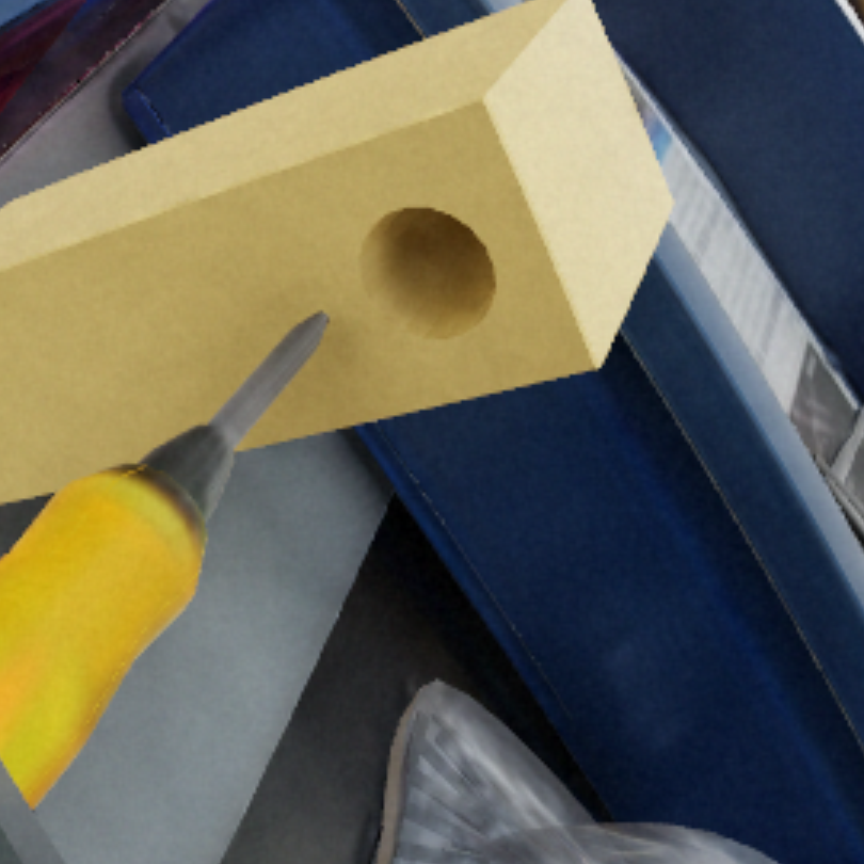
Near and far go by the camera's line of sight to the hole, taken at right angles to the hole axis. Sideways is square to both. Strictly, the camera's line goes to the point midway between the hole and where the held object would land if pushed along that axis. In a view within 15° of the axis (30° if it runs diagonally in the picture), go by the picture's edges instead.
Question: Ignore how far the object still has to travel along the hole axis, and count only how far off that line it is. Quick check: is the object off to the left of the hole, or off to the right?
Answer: It's off to the left.
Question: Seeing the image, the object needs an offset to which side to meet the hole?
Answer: The right
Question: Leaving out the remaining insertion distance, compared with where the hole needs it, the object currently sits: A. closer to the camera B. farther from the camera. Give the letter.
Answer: B
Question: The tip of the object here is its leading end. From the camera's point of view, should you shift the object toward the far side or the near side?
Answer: The near side
